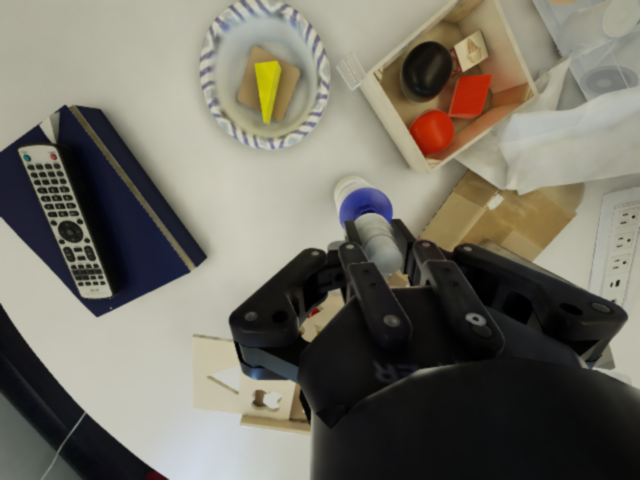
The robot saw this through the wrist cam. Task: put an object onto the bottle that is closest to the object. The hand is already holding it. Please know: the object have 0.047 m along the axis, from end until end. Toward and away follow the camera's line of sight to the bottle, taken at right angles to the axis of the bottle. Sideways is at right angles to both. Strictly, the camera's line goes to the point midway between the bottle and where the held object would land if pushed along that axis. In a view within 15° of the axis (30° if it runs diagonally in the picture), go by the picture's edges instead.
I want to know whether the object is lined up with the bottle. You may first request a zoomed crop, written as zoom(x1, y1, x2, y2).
zoom(310, 190, 410, 290)
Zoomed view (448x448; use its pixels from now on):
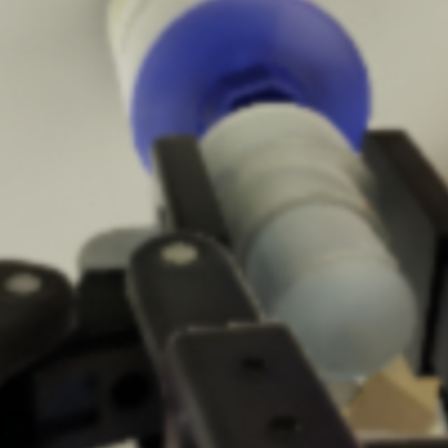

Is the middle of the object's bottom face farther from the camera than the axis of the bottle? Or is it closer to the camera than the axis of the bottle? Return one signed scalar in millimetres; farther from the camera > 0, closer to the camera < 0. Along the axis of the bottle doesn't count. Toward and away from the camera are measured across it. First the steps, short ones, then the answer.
Leading end at (268, 186), bottle at (265, 135)
Gap along the axis ≈ 40.6 mm
Pushed straight on, it lands at (231, 120)
Its miss has a component of 29.9 px closer to the camera
Scale that way ≈ 4.91 px/mm
Offset = 29.9 / 4.91 = 6.1 mm
=> -6.1

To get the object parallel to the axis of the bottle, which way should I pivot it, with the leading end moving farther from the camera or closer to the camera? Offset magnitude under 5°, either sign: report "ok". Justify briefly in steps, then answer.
Leading end at (268, 186)
30 mm back along its center line: (309, 260)
If it were straight, that would be at (308, 257)
The difference has a component of 3.4 px farther from the camera
At about 6.86 px/mm, that's 3.4 / 6.86 = 0.5 mm
Its back end leans asin(0.5 / 30) = 1° that way, so its leading end points closer to the camera
=> ok

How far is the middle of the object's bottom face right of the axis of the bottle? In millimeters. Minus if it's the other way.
-4.1
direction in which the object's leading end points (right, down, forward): [0.01, -0.36, 0.93]
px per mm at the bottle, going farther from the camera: 4.9
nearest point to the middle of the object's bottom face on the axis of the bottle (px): (309, 204)
